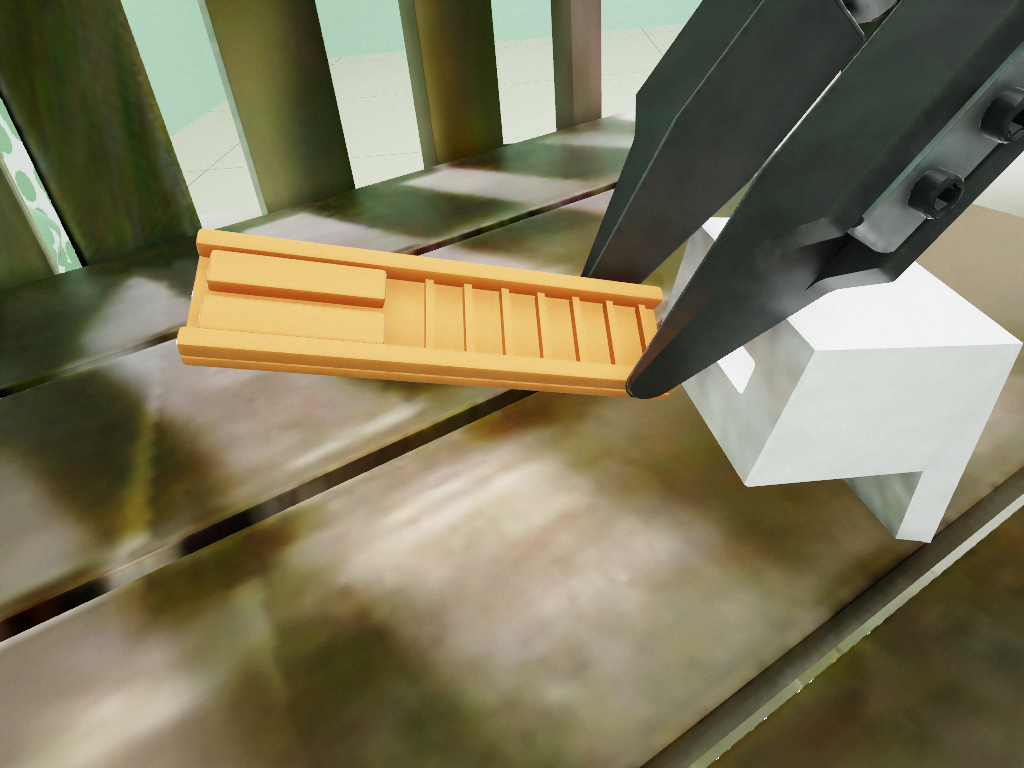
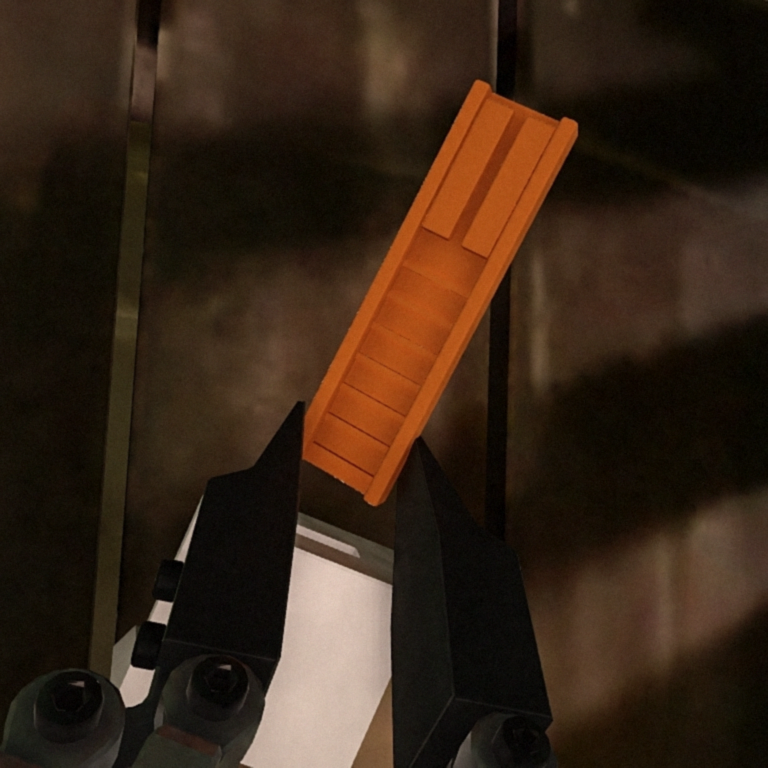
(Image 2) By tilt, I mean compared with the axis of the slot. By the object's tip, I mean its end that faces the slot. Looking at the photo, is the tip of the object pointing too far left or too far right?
It's pointing too far left.
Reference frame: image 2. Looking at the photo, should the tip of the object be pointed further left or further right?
It should be pointed further right.
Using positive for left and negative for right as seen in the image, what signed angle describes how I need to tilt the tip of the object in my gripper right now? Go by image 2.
-3°
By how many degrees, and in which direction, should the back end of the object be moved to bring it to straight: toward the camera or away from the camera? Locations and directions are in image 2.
6°, away from the camera
